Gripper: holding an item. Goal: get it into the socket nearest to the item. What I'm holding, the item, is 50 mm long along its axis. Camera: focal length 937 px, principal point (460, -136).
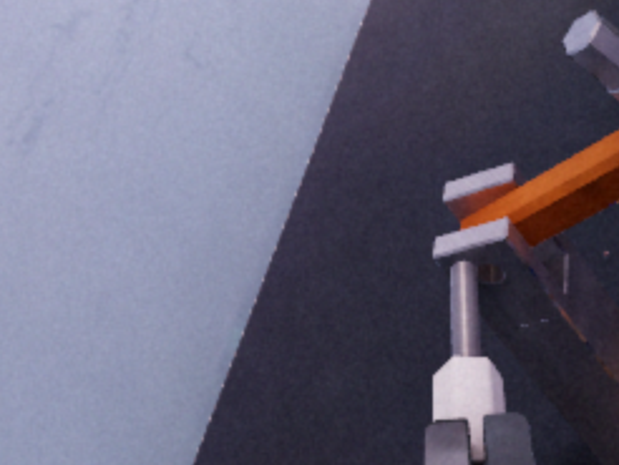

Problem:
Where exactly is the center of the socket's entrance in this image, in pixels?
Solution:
(489, 274)
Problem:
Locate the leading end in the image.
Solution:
(463, 267)
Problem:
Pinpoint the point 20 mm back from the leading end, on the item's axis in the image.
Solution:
(466, 342)
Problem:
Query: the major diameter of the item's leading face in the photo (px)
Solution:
26 px
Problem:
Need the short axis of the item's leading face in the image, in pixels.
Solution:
19 px
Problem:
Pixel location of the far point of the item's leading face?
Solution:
(462, 277)
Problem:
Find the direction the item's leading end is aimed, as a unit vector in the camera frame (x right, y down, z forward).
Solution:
[-0.03, -0.39, 0.92]
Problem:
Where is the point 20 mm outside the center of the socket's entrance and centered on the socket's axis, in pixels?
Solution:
(479, 355)
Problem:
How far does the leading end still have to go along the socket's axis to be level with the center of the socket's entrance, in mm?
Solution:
2 mm
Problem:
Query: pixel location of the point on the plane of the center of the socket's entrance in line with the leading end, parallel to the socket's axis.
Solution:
(464, 261)
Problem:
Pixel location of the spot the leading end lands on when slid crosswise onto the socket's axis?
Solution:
(488, 280)
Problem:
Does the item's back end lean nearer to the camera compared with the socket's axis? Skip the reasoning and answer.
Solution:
yes
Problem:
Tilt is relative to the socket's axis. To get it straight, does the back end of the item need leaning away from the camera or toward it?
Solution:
Away from the camera
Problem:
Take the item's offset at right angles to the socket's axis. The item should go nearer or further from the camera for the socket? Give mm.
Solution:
Further, 3 mm.
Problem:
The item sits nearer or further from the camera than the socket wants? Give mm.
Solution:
Nearer, 3 mm.
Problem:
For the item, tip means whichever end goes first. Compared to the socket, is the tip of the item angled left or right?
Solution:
Left.
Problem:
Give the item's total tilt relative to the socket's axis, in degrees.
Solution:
12°
